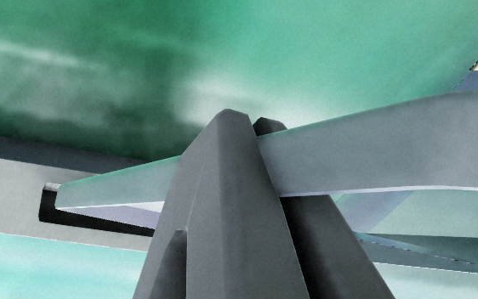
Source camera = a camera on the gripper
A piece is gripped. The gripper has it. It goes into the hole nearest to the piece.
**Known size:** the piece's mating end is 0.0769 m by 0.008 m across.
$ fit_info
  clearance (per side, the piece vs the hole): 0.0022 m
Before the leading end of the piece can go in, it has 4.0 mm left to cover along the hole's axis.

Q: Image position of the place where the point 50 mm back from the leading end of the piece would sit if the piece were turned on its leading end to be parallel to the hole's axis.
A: (222, 217)

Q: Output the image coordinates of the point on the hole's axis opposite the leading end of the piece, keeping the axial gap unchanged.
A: (167, 219)

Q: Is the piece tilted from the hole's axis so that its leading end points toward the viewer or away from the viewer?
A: toward

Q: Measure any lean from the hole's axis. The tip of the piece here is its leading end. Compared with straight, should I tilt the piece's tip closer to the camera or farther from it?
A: Farther from the camera.

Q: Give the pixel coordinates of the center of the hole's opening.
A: (164, 219)

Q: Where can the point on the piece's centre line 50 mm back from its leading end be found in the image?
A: (234, 224)

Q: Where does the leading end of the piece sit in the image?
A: (167, 219)

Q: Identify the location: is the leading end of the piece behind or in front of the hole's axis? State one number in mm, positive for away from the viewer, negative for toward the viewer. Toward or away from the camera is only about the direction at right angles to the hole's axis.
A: -0.1

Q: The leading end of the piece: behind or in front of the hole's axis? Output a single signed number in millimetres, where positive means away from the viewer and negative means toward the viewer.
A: -0.1

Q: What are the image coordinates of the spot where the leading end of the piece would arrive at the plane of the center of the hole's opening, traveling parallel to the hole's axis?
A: (164, 219)

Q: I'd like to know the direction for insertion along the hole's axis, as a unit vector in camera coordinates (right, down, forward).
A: [-0.28, 0.17, 0.94]

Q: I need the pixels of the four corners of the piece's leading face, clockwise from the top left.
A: (66, 186), (262, 228), (259, 249), (61, 210)

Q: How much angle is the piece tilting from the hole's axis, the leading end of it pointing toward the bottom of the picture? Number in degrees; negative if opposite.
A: -2.1

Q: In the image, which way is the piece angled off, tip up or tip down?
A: Tip up

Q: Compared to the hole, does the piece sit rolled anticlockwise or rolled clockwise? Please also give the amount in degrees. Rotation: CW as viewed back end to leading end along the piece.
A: clockwise, 3.0°

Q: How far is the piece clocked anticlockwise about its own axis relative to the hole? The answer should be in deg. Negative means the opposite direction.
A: -3.0

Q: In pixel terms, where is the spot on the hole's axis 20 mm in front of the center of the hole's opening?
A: (182, 218)
